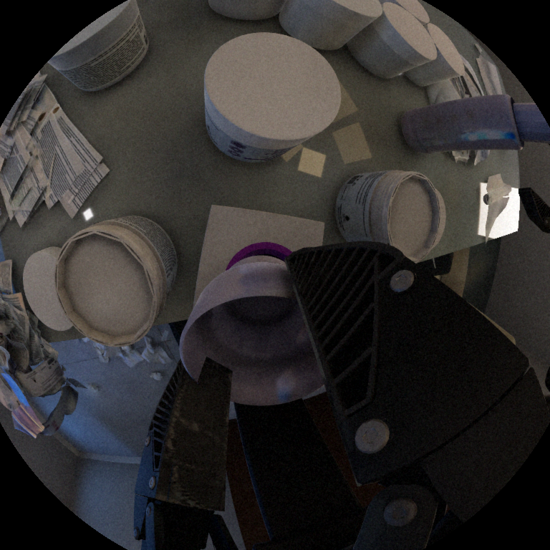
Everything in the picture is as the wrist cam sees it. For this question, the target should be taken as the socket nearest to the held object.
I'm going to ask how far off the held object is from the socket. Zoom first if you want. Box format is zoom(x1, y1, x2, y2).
zoom(120, 250, 350, 480)
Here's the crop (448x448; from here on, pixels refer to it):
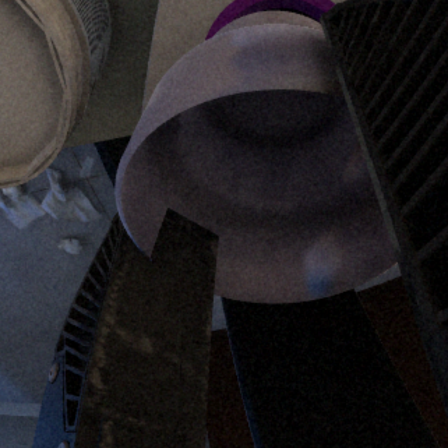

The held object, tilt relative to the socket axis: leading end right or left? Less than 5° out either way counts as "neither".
neither

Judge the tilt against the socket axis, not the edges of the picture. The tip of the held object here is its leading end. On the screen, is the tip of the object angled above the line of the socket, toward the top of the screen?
Yes

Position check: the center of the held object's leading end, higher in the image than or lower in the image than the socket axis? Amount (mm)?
Lower, 4.5 mm

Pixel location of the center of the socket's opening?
[282, 66]

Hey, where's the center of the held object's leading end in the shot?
[273, 80]

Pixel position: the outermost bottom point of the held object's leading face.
[273, 140]

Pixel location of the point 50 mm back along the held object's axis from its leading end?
[278, 203]

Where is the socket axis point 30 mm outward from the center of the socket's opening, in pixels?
[285, 65]

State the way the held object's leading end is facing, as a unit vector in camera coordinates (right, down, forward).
[-0.07, -0.43, 0.90]

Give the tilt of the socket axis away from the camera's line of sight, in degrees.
1°

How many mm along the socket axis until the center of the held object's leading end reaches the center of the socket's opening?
Can't tell exactly when looking along the axis: about 13 to 28 mm. A look from the side would help.

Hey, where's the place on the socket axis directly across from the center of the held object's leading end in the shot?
[284, 65]

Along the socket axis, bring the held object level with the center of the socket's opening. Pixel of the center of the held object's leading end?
[273, 79]
